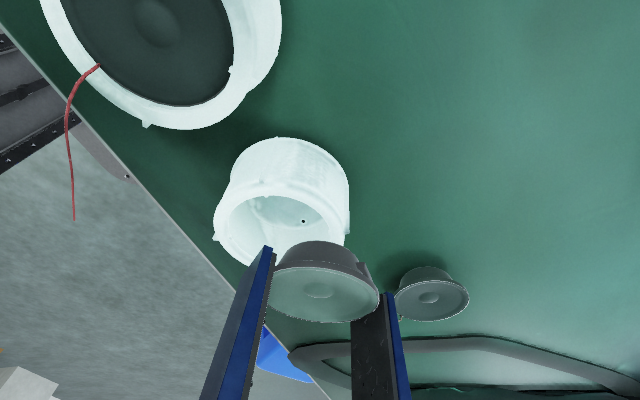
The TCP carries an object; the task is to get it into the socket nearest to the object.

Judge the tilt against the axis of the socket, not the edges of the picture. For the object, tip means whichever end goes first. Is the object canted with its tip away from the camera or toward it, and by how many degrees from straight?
Tip toward the camera, 7.2°
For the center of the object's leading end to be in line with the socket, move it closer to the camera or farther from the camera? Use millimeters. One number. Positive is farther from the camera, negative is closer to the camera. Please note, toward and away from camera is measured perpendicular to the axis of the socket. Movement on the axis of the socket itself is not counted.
-2
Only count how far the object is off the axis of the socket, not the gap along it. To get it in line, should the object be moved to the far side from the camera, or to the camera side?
To the camera side, 2 mm.
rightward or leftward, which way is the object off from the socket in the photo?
rightward
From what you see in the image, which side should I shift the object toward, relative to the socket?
The left
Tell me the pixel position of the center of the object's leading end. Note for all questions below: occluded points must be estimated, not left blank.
x=321, y=259
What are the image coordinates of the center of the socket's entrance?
x=278, y=236
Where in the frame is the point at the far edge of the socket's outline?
x=276, y=268
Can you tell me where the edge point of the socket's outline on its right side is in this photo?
x=330, y=244
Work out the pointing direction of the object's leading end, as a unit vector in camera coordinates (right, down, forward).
[0.10, -0.72, 0.68]
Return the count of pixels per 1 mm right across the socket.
2.1
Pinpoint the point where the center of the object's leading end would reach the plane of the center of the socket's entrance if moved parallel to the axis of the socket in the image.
x=322, y=246
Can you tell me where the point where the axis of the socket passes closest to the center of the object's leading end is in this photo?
x=275, y=249
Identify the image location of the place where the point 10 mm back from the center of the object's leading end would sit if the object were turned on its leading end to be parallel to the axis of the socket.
x=320, y=276
